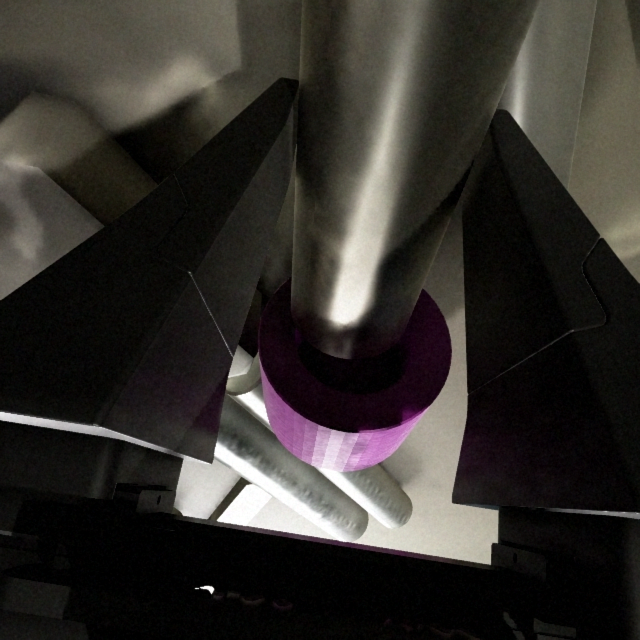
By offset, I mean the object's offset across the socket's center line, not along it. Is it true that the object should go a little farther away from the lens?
No
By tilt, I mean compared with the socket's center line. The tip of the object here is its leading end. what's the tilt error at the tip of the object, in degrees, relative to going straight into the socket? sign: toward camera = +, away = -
+4°
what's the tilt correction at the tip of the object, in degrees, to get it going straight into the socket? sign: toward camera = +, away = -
-4°
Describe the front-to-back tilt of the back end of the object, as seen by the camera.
Leaning away from the camera
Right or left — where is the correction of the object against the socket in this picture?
Right
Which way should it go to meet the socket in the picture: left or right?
Right
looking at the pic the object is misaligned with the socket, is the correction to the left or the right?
to the right
